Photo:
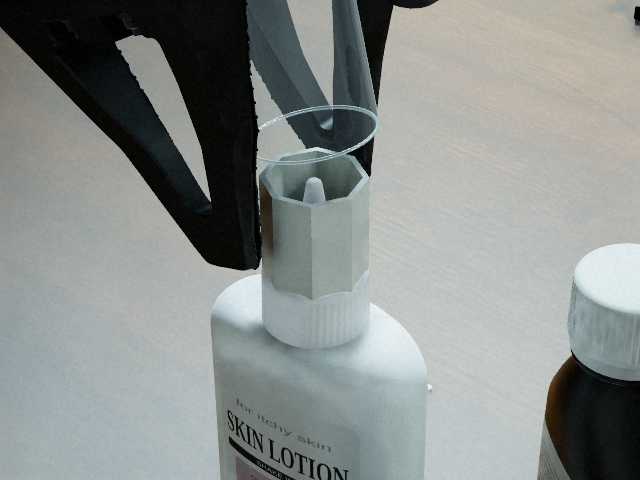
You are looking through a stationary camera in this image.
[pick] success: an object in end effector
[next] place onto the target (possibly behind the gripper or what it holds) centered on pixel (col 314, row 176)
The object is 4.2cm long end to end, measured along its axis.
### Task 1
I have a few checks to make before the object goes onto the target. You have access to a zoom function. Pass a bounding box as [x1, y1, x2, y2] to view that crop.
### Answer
[90, 0, 450, 360]
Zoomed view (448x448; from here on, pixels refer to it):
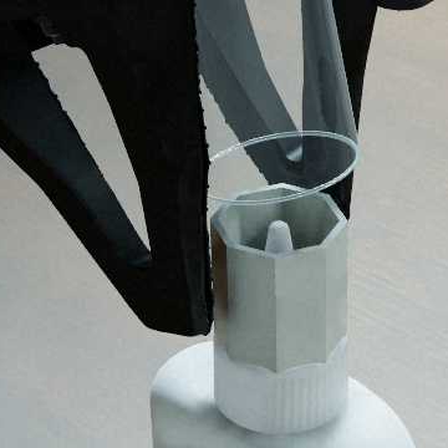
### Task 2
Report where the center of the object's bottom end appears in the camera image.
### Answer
(277, 168)
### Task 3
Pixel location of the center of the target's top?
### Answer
(278, 219)
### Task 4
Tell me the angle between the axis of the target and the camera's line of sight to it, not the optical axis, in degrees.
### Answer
57 degrees
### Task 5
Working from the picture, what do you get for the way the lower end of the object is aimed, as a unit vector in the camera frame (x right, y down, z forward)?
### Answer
[0.18, 0.88, 0.44]
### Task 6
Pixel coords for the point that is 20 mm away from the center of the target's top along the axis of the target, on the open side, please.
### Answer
(277, 127)
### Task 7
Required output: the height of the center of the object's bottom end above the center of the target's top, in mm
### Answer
11.6 mm
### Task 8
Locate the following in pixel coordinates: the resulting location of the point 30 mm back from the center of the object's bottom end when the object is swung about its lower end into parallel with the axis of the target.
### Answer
(275, 22)
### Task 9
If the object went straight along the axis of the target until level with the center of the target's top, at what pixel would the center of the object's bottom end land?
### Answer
(277, 221)
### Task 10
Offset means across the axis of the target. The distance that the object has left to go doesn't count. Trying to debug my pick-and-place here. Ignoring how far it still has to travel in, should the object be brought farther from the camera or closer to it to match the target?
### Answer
Farther
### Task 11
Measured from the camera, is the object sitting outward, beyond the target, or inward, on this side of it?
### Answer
Inward
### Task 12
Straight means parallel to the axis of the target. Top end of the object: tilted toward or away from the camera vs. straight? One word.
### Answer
away
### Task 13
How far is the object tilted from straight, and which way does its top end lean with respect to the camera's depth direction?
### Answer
9 degrees, top end away from the camera
